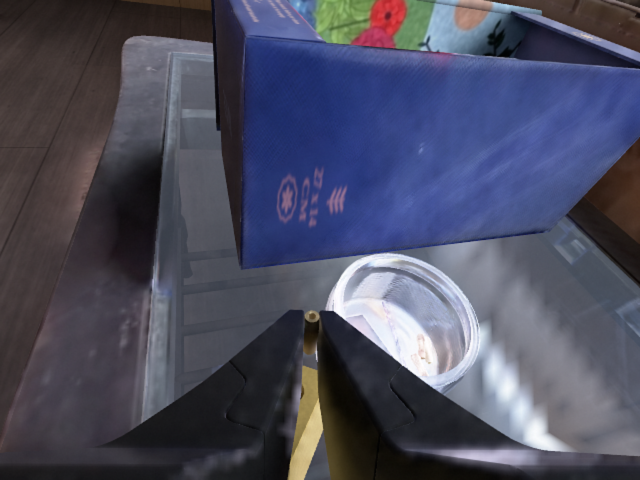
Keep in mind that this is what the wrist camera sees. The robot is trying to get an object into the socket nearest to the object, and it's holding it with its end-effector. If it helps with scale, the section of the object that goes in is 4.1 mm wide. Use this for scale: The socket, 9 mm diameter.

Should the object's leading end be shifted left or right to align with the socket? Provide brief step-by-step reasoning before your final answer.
Leading end at (309, 349), socket at (289, 390)
Gap along the axis ≈ 17.2 mm
Pushed straight in, it lands at (306, 390)
Its miss has a component of 16.3 px right
Scale that way ≈ 3.2 px/mm
Offset = 16.3 / 3.2 = 5.1 mm
Answer: left

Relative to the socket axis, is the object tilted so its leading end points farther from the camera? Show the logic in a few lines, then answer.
Leading end at (309, 349)
10 mm back along its center line: (311, 328)
If it were straight, that would be at (311, 322)
The difference has a component of 5.8 px closer to the camera
At about 2.46 px/mm, that's 5.8 / 2.46 = 2.4 mm
Its back end leans asin(2.4 / 10) = 14° that way, so its leading end points farther from the camera
Answer: yes

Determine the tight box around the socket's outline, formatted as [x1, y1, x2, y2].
[275, 379, 304, 403]

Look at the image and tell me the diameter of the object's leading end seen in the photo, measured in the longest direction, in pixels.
14

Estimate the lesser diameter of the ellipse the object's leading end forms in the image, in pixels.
13

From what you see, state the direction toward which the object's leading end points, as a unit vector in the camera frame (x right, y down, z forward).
[-0.07, 0.77, 0.64]

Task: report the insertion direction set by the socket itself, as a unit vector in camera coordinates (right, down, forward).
[-0.07, 0.90, 0.44]

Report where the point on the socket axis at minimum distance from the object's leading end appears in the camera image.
(291, 349)
